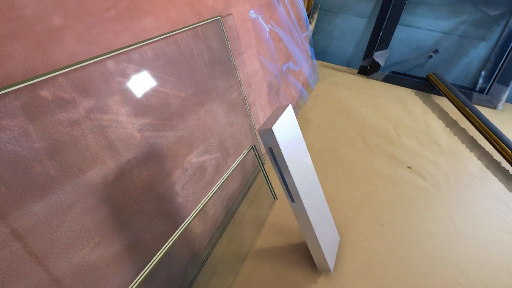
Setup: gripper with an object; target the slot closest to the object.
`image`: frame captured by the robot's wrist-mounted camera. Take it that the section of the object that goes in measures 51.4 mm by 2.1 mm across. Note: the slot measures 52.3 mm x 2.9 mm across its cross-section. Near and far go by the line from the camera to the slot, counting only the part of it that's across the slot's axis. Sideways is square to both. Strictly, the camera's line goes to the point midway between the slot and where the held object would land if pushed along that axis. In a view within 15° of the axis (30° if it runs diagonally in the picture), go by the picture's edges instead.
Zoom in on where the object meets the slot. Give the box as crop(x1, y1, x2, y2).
crop(100, 68, 320, 288)
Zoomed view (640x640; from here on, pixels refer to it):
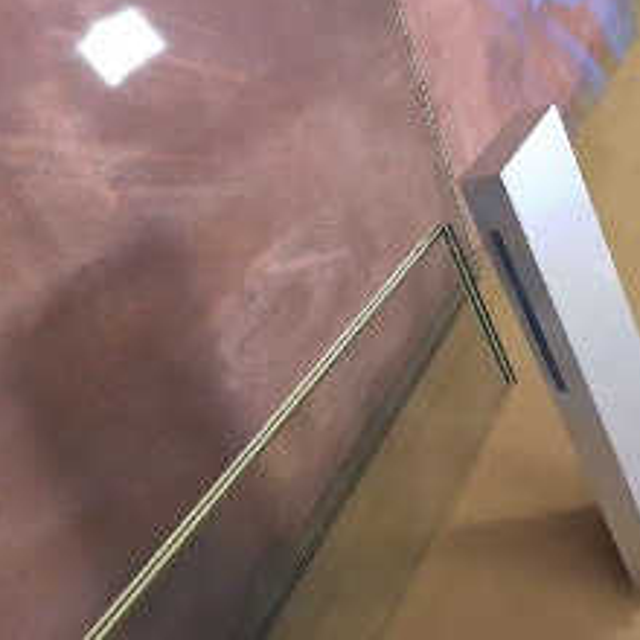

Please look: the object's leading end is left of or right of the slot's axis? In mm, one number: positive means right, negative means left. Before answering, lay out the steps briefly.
Leading end at (482, 303), slot at (530, 315)
Gap along the axis ≈ 3.6 mm
Pushed straight in, it lands at (487, 295)
Its miss has a component of 46.9 px left
Scale that way ≈ 3.88 px/mm
Offset = 46.9 / 3.88 = 12.1 mm
Answer: -12.1

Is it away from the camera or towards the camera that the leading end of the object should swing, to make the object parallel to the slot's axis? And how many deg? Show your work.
If it were straight, the object would be seen about 46° from end-on
It's seen about 45° from end-on
Its back end leans 46 - 45 = 1° towards the camera, so its leading end points away from the camera
Answer: 1° towards
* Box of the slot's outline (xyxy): [488, 229, 568, 391]
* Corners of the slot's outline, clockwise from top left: (488, 231), (498, 229), (568, 391), (558, 391)
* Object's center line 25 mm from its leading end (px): (441, 367)
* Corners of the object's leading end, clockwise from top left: (442, 221), (449, 220), (519, 378), (512, 378)
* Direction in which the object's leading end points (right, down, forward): [0.41, -0.51, 0.75]
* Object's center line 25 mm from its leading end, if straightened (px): (440, 368)
